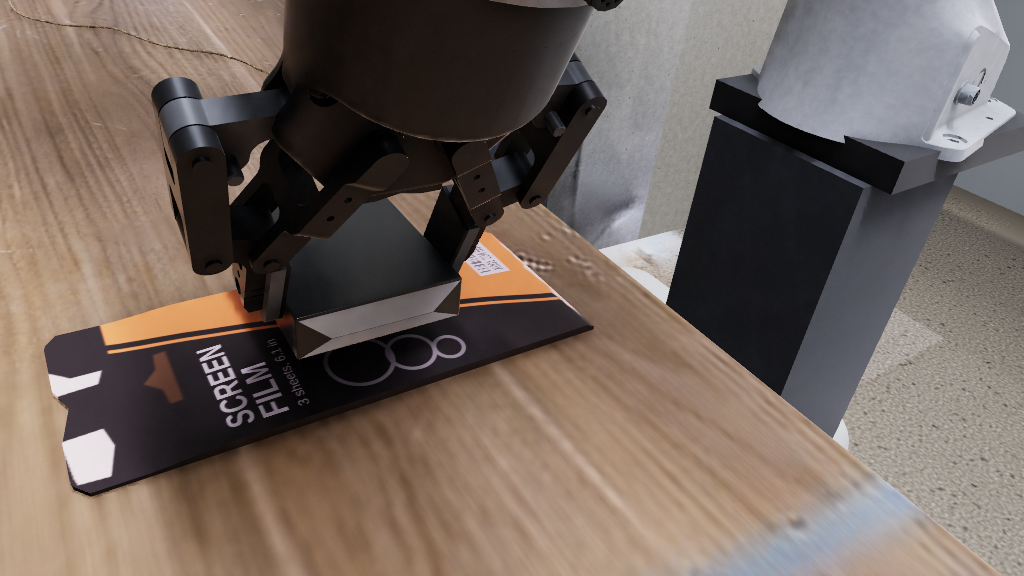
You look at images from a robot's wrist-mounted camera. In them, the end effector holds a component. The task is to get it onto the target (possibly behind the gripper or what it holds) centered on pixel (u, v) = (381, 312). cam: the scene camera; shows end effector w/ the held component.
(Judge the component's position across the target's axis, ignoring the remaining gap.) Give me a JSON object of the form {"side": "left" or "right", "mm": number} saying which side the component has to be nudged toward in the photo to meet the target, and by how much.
{"side": "right", "mm": 17}
